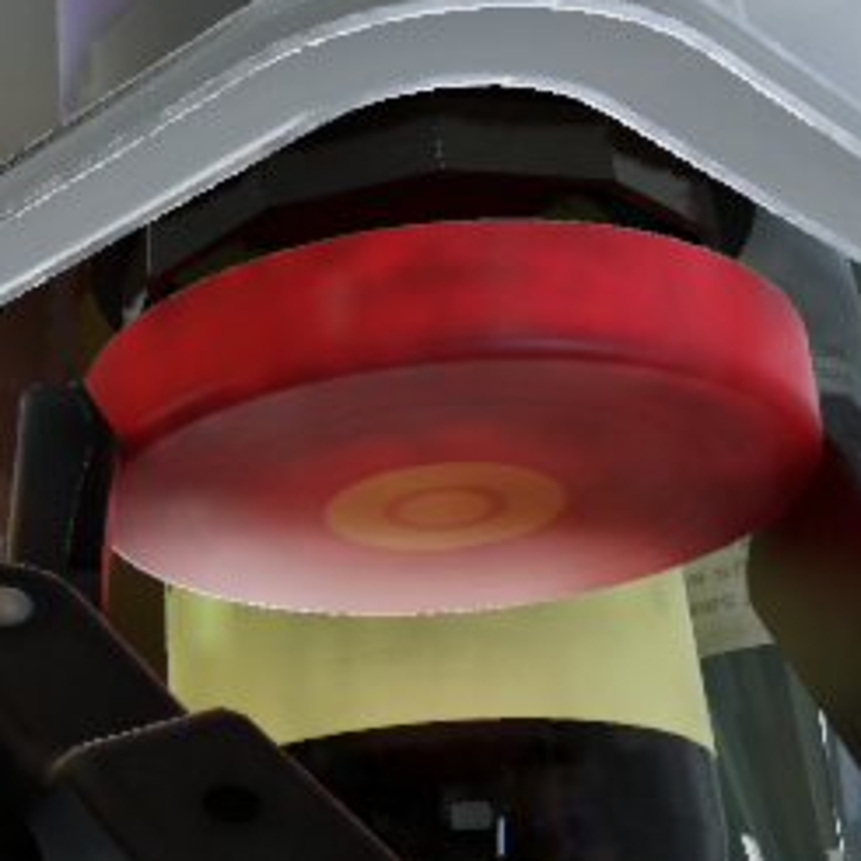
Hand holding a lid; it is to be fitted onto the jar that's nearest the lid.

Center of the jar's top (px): [424, 333]
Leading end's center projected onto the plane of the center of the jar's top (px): [422, 304]
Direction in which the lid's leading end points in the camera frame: [-0.01, -0.90, 0.44]
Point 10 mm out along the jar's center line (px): [435, 428]

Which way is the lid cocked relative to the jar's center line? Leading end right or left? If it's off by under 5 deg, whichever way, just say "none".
none

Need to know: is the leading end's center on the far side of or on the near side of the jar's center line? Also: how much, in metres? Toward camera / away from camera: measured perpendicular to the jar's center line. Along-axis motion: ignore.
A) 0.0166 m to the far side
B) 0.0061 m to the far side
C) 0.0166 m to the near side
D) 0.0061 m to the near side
D
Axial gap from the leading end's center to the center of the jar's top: 0.0093 m
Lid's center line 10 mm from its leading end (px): [443, 498]
